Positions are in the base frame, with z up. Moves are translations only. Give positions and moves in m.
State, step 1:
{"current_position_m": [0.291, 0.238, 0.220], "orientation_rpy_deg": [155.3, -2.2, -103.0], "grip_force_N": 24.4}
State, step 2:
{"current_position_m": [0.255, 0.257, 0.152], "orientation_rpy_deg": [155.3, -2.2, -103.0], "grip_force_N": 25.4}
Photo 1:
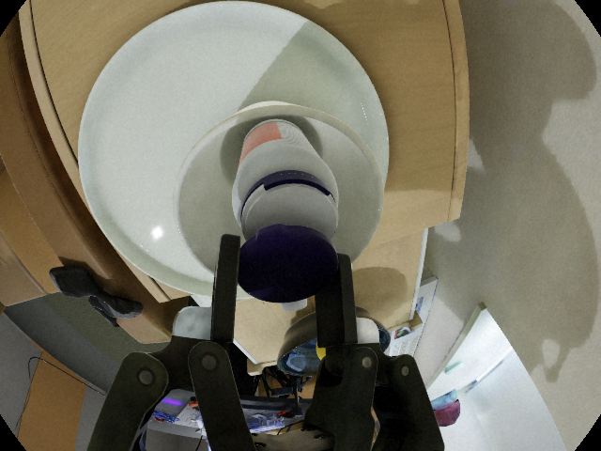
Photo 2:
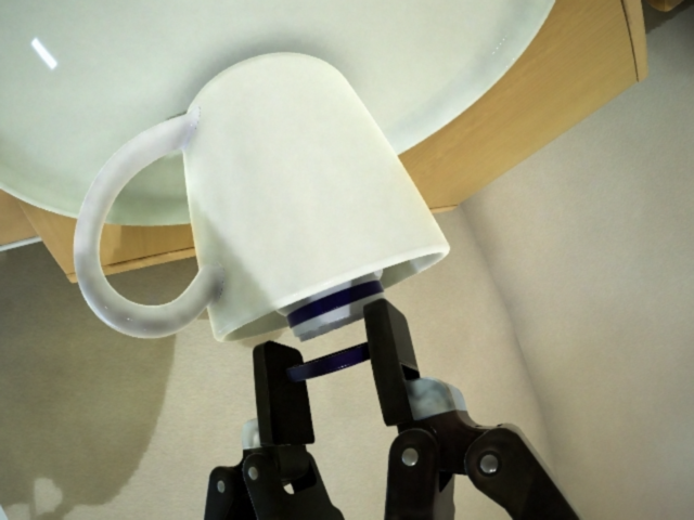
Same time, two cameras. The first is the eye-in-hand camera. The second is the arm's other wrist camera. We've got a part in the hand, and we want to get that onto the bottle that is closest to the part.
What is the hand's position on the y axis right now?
0.257 m

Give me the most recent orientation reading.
[155.3, -2.2, -103.0]

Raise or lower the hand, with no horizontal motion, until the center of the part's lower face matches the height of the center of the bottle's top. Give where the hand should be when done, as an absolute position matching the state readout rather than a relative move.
[0.255, 0.257, 0.144]

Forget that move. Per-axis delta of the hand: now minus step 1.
[-0.036, 0.019, -0.068]
